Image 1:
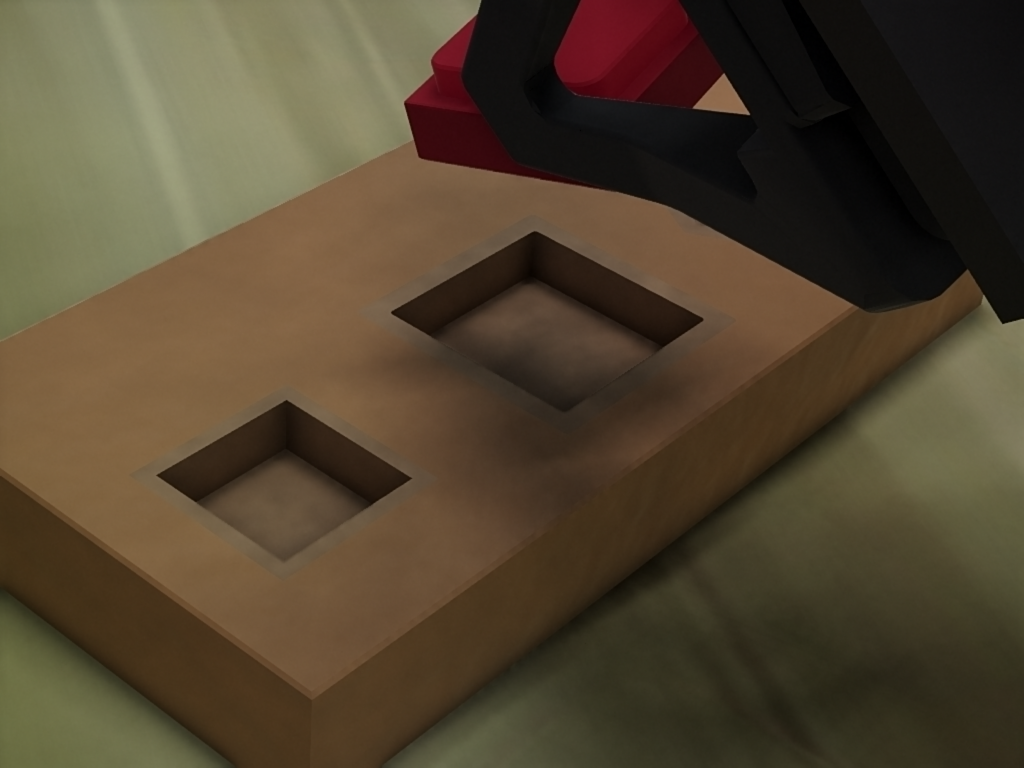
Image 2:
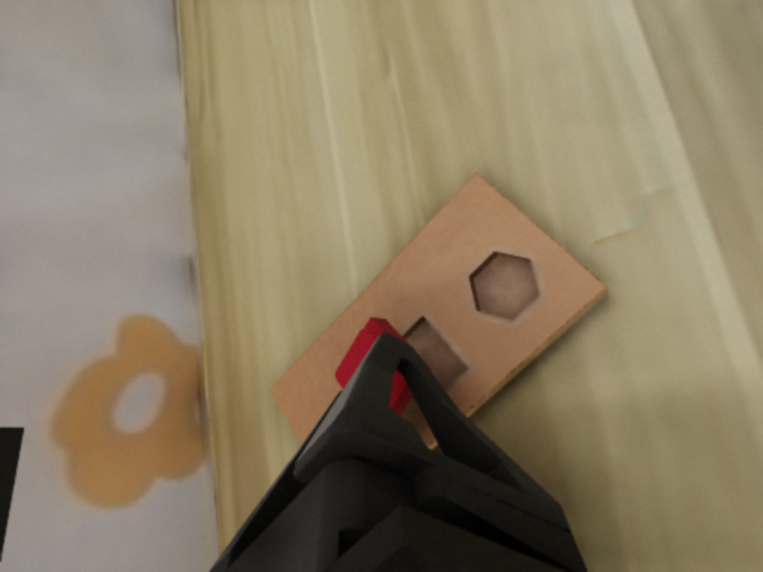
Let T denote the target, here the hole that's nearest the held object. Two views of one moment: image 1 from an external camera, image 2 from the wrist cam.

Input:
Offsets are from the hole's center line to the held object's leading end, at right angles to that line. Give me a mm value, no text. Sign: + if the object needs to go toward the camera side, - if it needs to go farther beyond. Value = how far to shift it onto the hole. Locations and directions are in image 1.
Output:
-3
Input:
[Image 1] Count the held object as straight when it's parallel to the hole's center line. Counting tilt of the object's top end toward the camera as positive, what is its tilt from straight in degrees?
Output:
3°
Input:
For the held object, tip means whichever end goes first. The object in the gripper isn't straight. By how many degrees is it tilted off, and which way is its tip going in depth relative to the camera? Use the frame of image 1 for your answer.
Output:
3°, tip away from the camera
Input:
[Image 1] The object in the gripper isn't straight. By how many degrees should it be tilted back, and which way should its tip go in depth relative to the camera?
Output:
3°, tip toward the camera
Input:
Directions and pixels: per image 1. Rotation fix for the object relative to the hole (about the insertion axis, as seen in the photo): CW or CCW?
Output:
CW
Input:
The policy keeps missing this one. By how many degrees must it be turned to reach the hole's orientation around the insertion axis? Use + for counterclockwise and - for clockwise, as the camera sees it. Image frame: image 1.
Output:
-8°
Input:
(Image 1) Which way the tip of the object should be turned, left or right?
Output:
It should be turned to the left.
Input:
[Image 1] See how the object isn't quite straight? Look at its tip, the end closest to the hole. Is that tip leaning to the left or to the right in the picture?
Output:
Right
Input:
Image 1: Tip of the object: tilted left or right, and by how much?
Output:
Right by 16°
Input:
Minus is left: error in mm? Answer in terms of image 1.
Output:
1 mm
